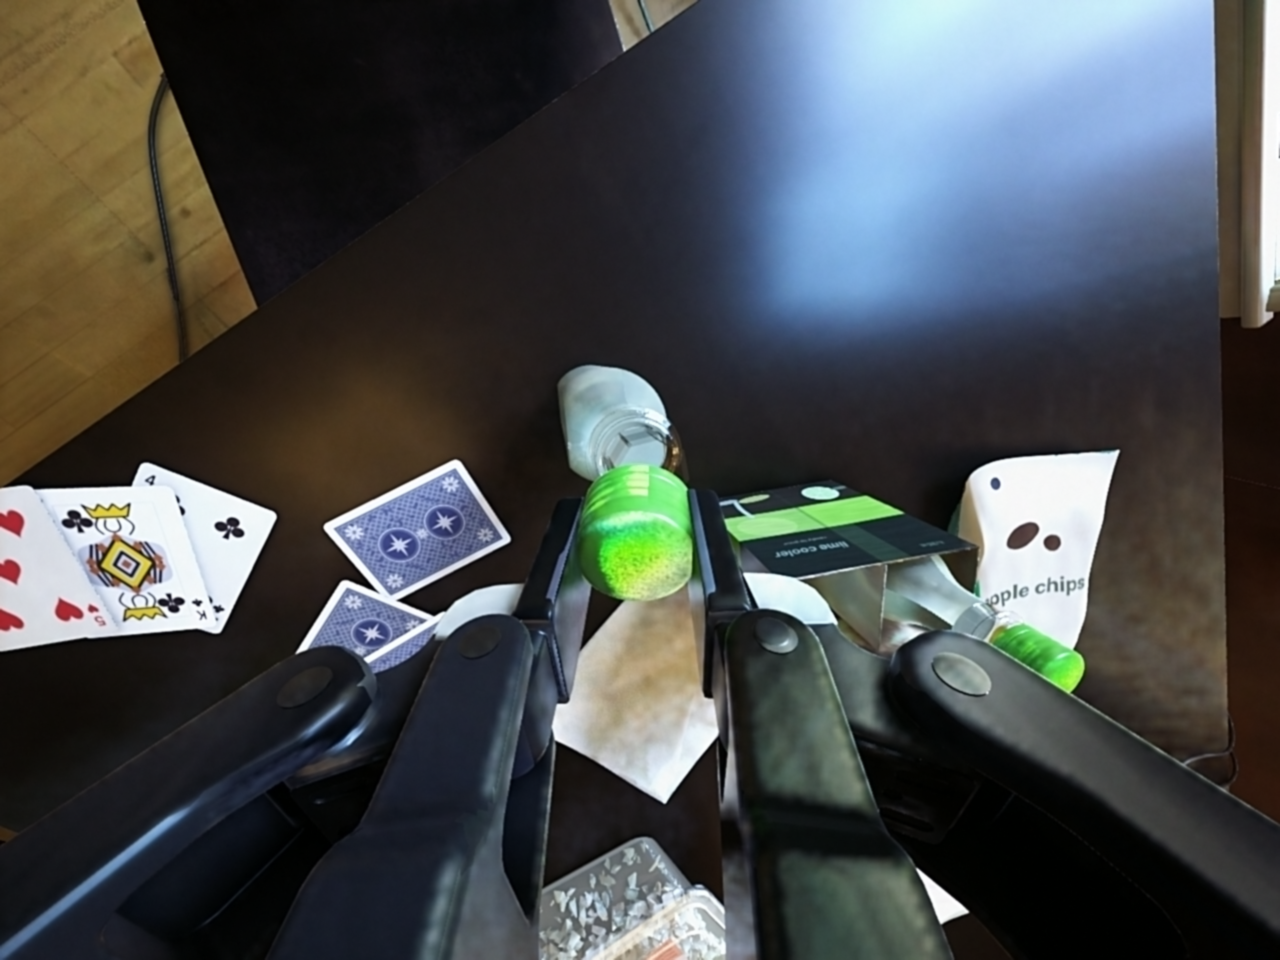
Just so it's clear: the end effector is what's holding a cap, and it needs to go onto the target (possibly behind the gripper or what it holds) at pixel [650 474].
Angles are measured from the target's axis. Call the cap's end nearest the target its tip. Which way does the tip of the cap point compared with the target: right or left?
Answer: Right
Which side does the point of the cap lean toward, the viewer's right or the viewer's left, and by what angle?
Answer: The viewer's right, 14°
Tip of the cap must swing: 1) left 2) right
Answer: 1
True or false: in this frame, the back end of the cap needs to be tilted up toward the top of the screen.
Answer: True
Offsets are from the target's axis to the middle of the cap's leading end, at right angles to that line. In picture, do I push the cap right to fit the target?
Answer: Yes
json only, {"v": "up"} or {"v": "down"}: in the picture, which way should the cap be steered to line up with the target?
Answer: {"v": "up"}
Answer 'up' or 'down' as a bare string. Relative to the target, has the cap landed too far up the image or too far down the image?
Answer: down
